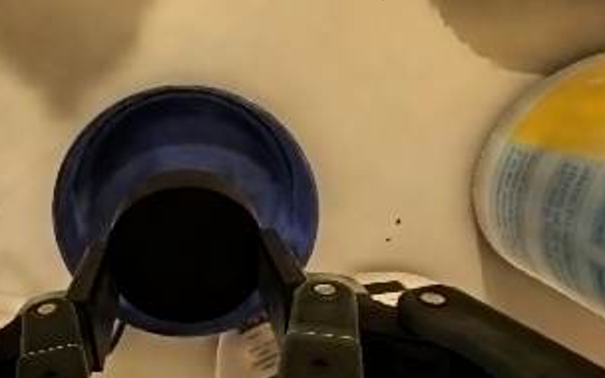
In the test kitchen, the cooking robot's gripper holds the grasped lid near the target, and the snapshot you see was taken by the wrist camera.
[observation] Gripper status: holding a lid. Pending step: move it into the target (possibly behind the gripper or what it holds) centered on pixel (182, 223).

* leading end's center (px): (184, 237)
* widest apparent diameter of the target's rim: 258 px
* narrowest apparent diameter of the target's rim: 243 px
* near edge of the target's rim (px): (182, 88)
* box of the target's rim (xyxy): [56, 89, 314, 334]
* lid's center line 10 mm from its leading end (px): (185, 253)
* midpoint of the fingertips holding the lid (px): (186, 261)
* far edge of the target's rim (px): (181, 334)
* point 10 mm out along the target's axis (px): (181, 232)
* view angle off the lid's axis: 29°
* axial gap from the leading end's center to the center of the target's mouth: 30.0 mm
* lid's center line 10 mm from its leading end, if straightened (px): (184, 249)
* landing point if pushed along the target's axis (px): (184, 210)

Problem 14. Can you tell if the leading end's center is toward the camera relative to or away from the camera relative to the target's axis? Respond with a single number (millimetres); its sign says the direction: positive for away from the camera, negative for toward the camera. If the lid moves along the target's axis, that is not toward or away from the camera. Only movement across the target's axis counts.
-5.5

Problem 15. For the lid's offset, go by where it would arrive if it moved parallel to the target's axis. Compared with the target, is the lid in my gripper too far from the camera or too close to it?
It's too close to the camera.

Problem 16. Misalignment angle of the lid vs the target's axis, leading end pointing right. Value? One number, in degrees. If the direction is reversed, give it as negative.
0

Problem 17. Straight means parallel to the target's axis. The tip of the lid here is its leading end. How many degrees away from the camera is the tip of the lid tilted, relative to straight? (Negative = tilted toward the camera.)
-8°

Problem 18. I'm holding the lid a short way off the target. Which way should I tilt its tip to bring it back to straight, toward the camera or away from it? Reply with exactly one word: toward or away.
away
